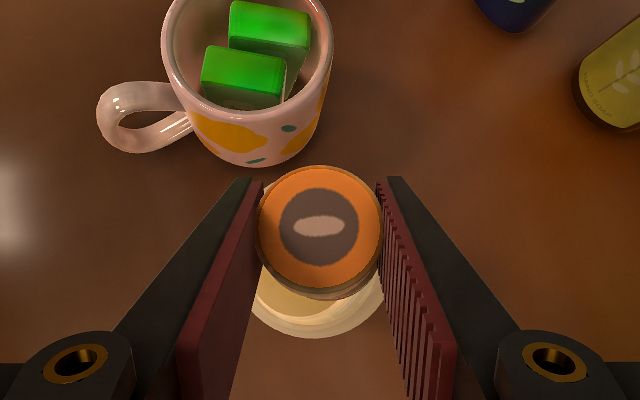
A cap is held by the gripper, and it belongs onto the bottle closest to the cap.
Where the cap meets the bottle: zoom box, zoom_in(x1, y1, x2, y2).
zoom_in(210, 70, 460, 320)
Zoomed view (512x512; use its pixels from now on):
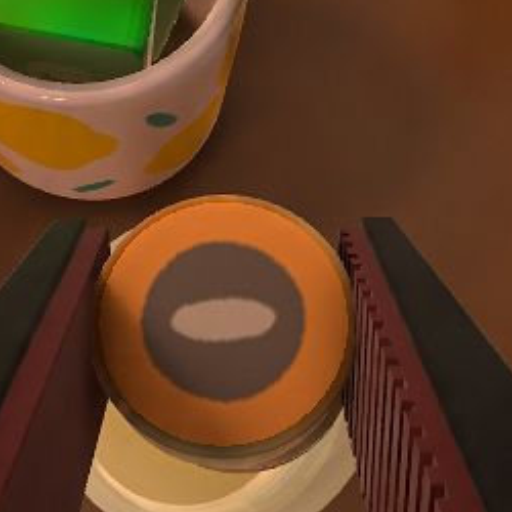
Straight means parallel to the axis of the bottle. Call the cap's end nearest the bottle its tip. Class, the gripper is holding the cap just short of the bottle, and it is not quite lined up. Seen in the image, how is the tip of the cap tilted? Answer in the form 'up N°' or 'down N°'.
down 5°
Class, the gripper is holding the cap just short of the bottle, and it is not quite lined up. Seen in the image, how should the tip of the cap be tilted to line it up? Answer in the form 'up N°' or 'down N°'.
up 5°
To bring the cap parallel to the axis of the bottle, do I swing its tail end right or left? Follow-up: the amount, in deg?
right, 6°
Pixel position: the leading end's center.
(224, 341)
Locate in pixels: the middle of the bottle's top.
(244, 351)
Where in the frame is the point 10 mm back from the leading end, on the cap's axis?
(223, 326)
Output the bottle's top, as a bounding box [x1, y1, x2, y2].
[130, 240, 356, 468]
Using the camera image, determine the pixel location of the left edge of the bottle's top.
(128, 350)
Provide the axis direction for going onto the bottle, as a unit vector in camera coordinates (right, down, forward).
[-0.10, 0.18, 0.98]
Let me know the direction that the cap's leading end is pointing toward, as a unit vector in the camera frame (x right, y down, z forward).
[0.01, 0.27, 0.96]
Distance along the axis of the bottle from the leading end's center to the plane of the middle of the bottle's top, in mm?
Hard to tell when looking along the axis: roughly 5 to 20 mm. A side view would help.
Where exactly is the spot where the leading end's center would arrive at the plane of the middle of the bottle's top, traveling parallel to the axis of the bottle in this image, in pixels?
(215, 350)
